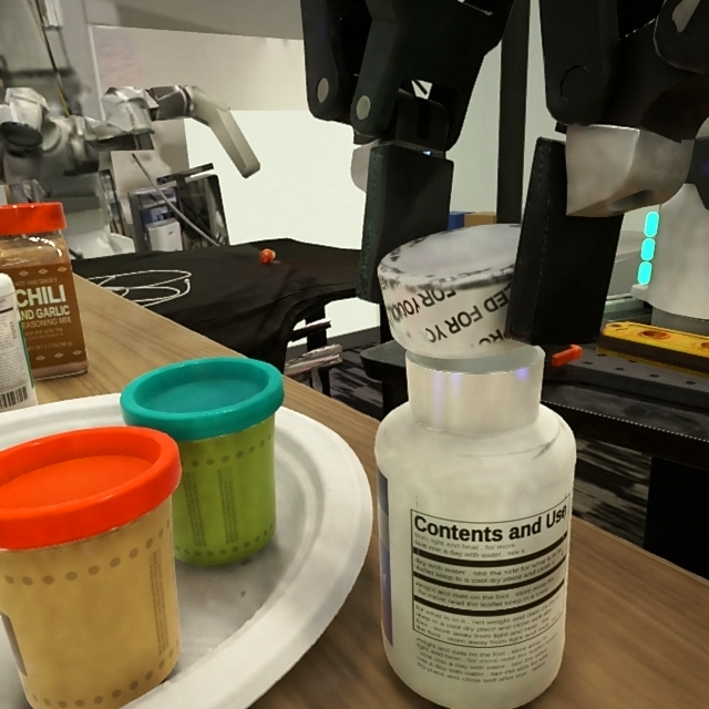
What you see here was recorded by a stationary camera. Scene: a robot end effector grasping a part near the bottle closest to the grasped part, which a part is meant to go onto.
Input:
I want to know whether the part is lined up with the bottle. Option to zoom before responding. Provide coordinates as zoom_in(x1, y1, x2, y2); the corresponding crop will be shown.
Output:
zoom_in(310, 180, 610, 480)
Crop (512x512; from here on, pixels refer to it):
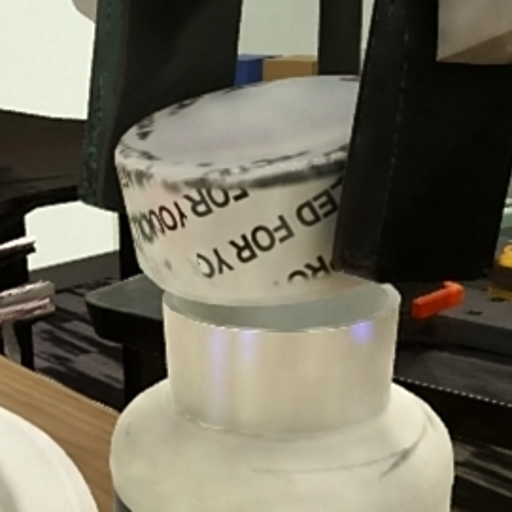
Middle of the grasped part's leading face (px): (282, 245)
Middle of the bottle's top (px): (278, 294)
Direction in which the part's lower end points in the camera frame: [0.20, 0.89, 0.42]
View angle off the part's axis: 66°
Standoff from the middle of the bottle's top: 6 mm
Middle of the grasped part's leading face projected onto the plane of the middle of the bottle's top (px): (282, 289)
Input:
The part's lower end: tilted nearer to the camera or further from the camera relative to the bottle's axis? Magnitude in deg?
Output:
Further, 9°
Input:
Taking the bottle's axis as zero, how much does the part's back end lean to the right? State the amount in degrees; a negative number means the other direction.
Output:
-7
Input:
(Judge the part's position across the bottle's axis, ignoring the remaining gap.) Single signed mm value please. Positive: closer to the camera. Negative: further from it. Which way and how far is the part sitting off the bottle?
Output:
-2
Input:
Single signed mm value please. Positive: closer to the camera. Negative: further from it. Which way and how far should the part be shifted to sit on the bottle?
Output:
2
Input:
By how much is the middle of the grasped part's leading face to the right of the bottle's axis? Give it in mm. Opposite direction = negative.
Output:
0
